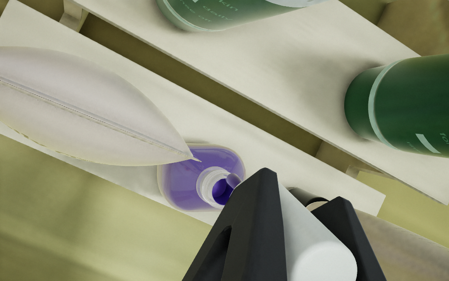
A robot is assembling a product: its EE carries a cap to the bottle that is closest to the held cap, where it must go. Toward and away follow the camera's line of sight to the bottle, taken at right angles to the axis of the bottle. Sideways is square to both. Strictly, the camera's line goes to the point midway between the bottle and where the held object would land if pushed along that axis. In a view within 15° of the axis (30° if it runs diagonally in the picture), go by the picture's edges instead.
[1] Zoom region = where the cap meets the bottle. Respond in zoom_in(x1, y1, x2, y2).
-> zoom_in(190, 130, 290, 230)
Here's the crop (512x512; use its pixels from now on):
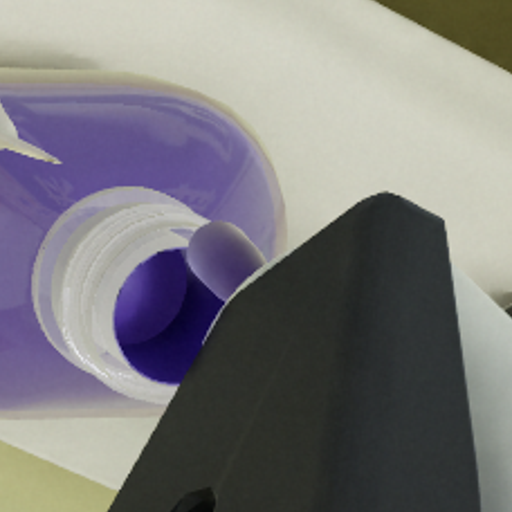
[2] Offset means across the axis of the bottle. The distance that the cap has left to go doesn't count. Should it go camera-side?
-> No.
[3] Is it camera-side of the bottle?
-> Yes.
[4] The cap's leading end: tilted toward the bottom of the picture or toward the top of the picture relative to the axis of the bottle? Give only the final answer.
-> up
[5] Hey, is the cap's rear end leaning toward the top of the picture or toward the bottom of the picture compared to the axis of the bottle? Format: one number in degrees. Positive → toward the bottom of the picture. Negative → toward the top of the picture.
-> 7.1
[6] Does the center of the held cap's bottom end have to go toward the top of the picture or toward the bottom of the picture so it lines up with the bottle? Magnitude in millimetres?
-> 5.0 mm down
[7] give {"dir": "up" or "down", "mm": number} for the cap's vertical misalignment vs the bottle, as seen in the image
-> {"dir": "up", "mm": 5.0}
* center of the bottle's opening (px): [180, 316]
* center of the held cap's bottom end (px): [211, 244]
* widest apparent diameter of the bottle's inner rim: 137 px
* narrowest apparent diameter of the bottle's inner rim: 127 px
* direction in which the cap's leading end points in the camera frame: [-0.25, -0.20, 0.95]
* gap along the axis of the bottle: 6.0 mm
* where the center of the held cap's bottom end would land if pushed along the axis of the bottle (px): [182, 229]
